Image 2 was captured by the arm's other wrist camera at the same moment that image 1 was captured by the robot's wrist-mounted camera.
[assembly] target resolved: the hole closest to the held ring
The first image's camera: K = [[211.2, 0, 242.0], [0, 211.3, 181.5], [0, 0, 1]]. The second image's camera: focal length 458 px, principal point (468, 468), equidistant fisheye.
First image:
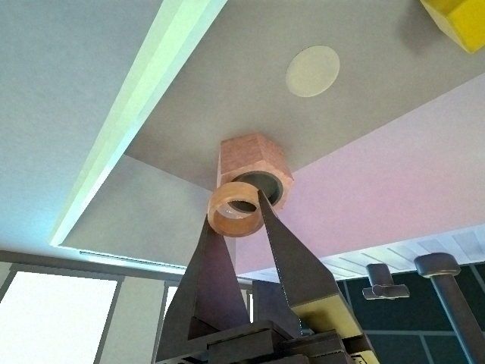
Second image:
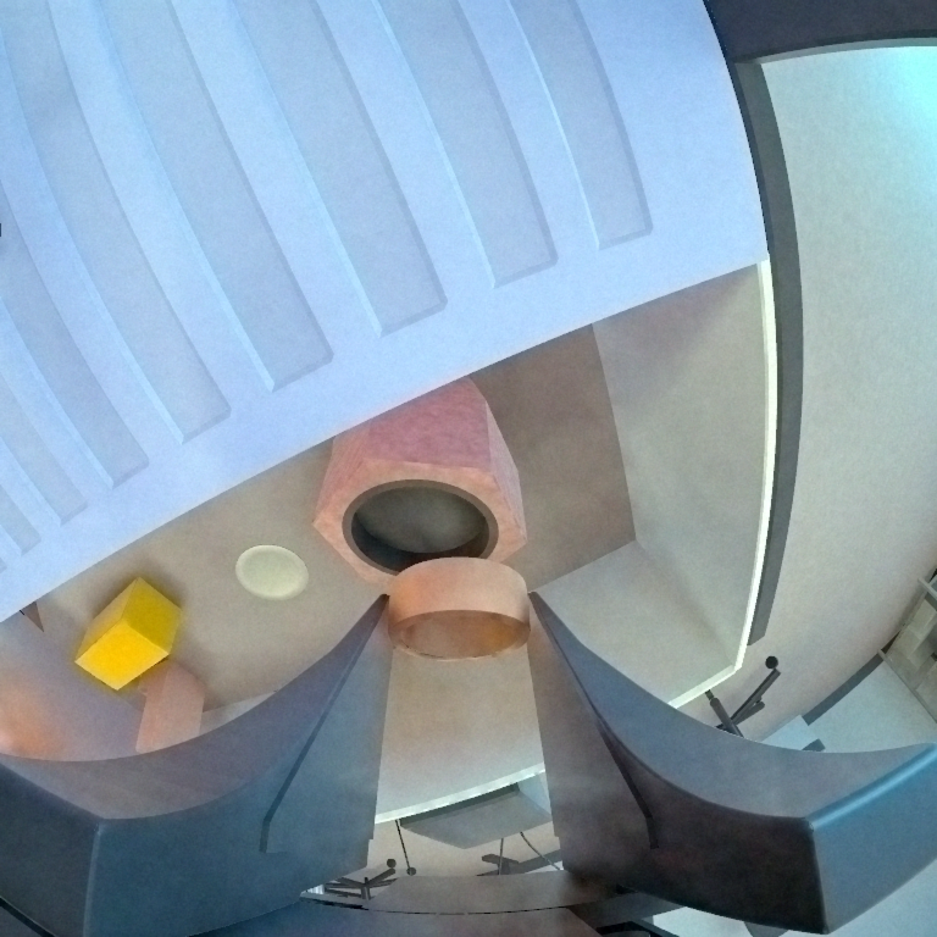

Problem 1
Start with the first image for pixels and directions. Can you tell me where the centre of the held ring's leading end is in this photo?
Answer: (236, 203)
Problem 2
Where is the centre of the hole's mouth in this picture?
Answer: (254, 194)
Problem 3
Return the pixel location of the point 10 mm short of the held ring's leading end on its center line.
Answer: (237, 212)
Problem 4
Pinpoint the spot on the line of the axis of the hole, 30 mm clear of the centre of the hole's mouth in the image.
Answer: (260, 223)
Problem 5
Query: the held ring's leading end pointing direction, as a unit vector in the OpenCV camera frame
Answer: [-0.05, -0.59, 0.81]
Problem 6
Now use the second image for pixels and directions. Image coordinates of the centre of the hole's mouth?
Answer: (419, 536)
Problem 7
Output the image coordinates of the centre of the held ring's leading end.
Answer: (458, 591)
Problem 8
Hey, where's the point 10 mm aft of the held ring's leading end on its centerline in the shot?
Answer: (459, 621)
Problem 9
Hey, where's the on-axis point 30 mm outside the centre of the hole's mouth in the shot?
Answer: (414, 623)
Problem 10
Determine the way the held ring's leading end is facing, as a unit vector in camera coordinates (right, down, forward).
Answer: [-0.02, -0.73, 0.68]
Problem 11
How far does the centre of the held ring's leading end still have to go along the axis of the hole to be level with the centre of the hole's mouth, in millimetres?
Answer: 13.0 mm
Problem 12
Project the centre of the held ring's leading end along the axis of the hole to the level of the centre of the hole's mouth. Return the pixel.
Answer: (458, 557)
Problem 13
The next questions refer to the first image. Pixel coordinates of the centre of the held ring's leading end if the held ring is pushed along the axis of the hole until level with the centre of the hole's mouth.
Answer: (235, 191)
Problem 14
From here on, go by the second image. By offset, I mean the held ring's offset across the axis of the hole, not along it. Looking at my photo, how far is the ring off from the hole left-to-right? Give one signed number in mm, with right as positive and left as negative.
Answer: +12.1 mm
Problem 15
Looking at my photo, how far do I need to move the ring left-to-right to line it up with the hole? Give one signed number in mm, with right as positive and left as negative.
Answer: -12.1 mm
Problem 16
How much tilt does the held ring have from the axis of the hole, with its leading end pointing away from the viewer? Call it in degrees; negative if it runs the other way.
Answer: -4.8
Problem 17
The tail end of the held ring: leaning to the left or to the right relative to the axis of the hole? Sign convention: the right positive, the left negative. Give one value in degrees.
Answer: 0.6
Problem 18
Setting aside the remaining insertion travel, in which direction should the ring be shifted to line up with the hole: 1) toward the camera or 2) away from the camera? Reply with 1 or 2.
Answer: 1
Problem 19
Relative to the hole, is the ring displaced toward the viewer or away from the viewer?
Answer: Away from the viewer
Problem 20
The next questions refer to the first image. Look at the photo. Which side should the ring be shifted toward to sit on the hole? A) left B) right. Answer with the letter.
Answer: B
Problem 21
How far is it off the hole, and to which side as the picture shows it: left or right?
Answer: 14.7 mm to the left
